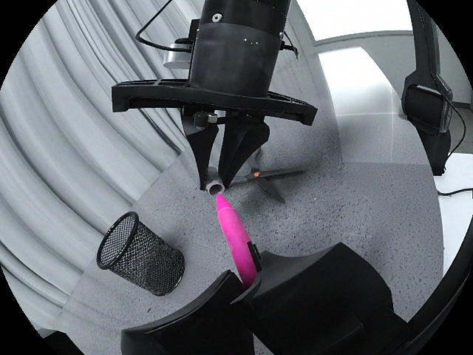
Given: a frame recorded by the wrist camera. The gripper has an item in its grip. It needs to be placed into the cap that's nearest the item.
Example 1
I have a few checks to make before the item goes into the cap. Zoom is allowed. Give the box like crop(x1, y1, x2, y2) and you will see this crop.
crop(170, 130, 270, 230)
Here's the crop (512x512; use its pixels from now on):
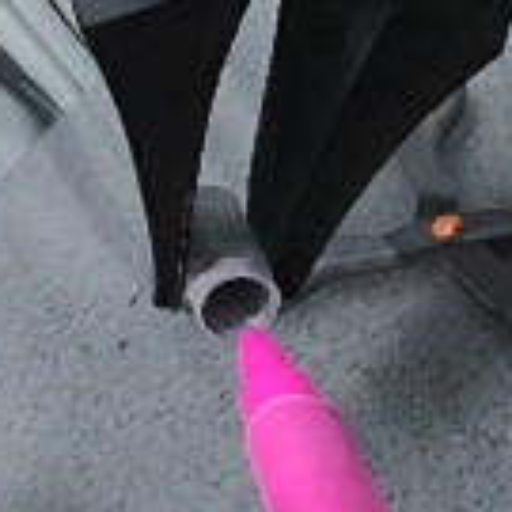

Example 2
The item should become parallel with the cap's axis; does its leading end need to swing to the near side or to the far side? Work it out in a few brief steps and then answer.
If it were straight, the item would be seen about 38° from end-on
It's seen about 40° from end-on
Its rear end leans 40 - 38 = 2° to the far side, so its leading end points to the near side
Final answer: Far side

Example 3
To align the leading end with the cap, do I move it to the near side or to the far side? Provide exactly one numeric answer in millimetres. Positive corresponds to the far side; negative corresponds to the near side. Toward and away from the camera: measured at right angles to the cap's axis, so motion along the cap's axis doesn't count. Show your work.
Leading end at [249, 330], cap at [237, 308]
Gap along the axis ≈ 4.0 mm
Pushed straight in, it lands at [244, 316]
Its miss has a component of 10.5 px to the far side
Scale that way ≈ 4.7 px/mm
Offset = 10.5 / 4.7 = 2.2 mm
Final answer: -2.2

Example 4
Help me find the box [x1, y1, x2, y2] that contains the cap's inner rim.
[201, 277, 272, 338]

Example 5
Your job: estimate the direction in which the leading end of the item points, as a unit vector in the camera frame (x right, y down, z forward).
[-0.32, -0.52, 0.79]
